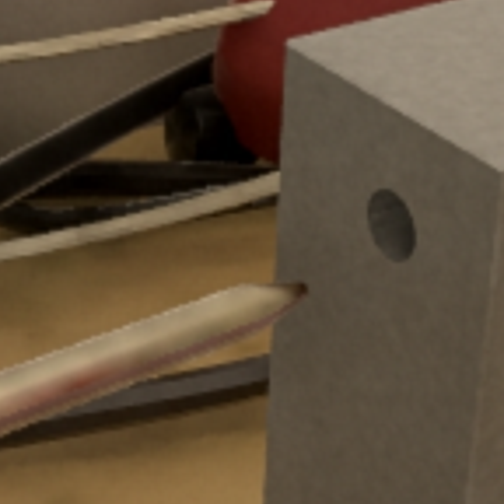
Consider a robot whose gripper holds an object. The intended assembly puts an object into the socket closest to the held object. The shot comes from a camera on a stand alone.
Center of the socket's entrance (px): [391, 225]
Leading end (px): [303, 289]
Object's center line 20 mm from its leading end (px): [159, 344]
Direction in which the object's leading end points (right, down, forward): [0.66, -0.22, 0.71]
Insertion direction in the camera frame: [0.73, -0.23, 0.64]
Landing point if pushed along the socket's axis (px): [358, 270]

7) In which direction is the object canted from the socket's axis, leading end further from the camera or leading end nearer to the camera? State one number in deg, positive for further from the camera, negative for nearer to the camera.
6

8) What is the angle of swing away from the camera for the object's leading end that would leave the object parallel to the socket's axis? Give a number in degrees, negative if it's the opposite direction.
-6

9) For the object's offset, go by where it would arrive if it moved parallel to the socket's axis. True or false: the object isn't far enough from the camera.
False
